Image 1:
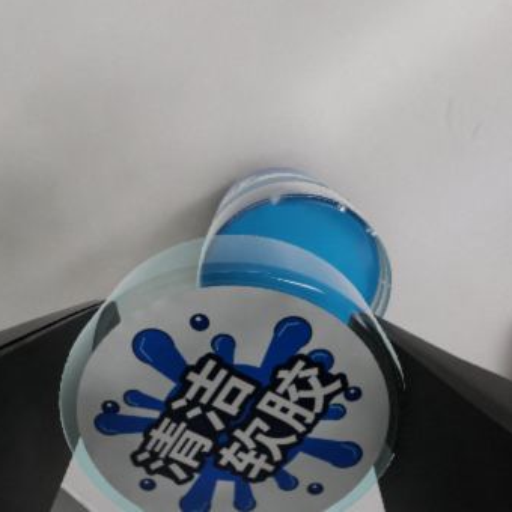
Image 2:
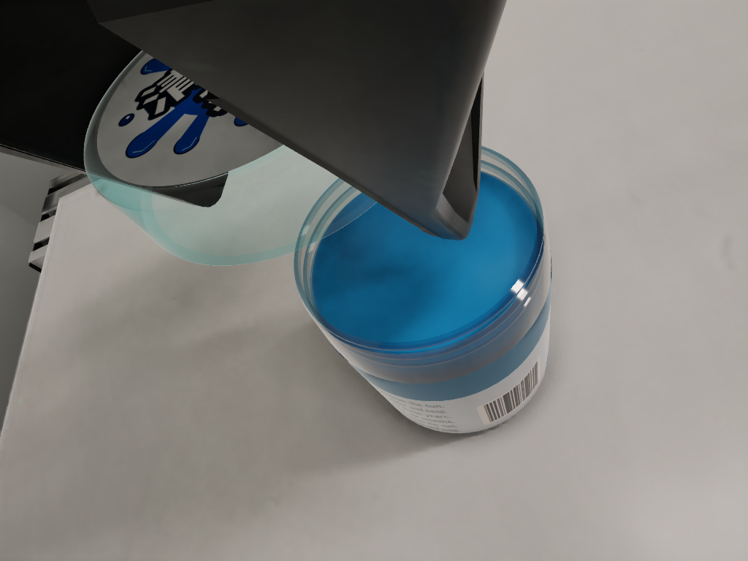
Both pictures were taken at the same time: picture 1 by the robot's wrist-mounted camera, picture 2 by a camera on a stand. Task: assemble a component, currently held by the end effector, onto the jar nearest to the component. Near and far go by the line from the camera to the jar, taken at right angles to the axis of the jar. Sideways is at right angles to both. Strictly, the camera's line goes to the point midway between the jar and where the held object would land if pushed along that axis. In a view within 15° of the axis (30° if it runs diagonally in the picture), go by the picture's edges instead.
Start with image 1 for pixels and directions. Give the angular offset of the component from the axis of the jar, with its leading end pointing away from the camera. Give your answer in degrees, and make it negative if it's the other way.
0
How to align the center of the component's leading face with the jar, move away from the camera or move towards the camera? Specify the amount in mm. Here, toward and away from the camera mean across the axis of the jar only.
towards, 0.5 mm
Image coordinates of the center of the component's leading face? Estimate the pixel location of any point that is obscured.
(237, 370)
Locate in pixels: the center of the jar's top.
(295, 292)
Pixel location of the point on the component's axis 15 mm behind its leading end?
(234, 423)
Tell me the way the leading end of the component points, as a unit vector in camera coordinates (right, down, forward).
[-0.01, -0.31, 0.95]
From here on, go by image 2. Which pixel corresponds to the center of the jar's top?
(408, 230)
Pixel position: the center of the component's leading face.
(282, 129)
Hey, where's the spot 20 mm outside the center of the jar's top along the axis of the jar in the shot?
(384, 173)
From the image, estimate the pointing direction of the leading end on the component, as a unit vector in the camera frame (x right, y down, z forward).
[0.32, 0.51, 0.80]
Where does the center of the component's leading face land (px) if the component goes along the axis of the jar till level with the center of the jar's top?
(343, 230)
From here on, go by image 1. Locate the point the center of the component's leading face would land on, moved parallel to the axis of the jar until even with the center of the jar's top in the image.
(240, 299)
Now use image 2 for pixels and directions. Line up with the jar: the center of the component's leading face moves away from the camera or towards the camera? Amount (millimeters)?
towards, 10.0 mm
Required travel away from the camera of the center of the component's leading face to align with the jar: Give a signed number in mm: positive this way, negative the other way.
-10.0
